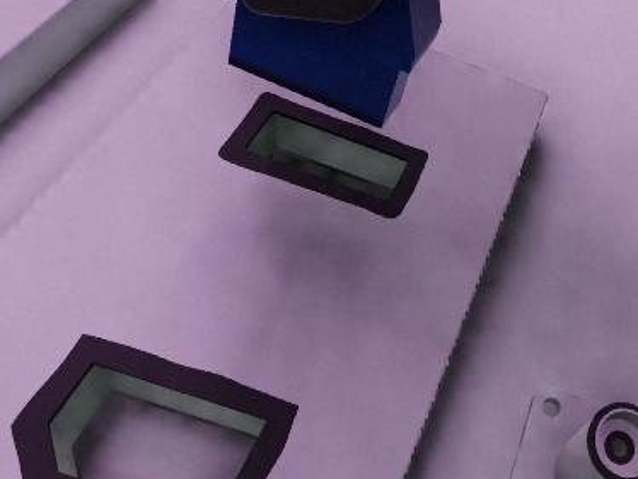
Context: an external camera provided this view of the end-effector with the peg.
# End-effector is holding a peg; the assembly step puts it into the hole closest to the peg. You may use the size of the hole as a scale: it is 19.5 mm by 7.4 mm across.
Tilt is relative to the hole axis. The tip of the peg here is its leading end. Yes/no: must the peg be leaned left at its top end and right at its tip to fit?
yes

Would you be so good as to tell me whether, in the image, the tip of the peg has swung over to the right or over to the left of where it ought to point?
It has swung 10° over to the left.

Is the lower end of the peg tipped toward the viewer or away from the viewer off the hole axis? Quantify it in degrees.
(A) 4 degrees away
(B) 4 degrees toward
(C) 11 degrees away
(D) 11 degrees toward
D

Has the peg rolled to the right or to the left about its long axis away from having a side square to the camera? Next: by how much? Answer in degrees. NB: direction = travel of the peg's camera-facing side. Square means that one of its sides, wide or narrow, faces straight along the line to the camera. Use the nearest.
Left, 18 degrees

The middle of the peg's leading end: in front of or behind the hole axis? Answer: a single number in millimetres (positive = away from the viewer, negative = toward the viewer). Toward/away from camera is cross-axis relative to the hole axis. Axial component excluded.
1.0

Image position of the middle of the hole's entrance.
(329,154)

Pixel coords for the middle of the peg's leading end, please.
(317,83)

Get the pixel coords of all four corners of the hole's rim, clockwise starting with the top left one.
(272,108), (410,159), (387,201), (242,149)

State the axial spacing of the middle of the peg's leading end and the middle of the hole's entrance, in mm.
13.4 mm

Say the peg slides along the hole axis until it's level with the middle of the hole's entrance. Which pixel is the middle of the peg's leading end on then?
(318,148)
